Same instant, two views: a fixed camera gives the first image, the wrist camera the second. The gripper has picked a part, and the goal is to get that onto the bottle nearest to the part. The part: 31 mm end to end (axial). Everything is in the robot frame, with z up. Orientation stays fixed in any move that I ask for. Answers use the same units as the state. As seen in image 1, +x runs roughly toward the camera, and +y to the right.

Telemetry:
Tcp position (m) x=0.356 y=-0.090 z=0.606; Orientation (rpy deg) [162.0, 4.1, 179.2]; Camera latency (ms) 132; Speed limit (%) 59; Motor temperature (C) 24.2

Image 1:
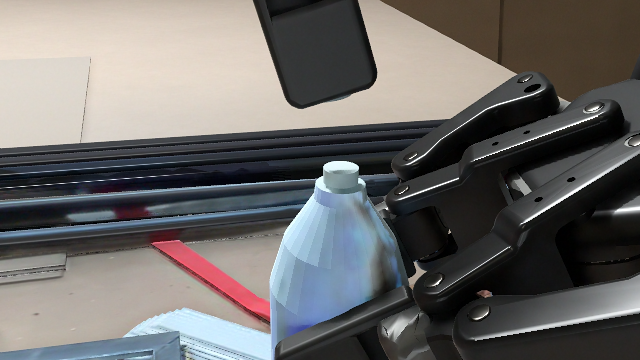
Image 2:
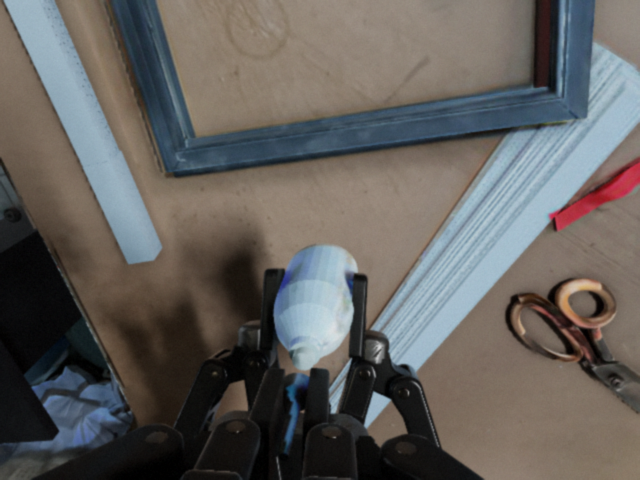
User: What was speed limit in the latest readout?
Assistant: 59%
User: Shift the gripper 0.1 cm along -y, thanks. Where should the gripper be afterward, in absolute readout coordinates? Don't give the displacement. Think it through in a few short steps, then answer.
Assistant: Now at x=0.356 y=-0.090 z=0.606
Move by x=0.000 y=-0.001 z=0.000
x: 0.356 + 0.000 = 0.356
y: -0.090 - 0.001 = -0.091
z: 0.606 + 0.000 = 0.606
So: x=0.356 y=-0.091 z=0.606
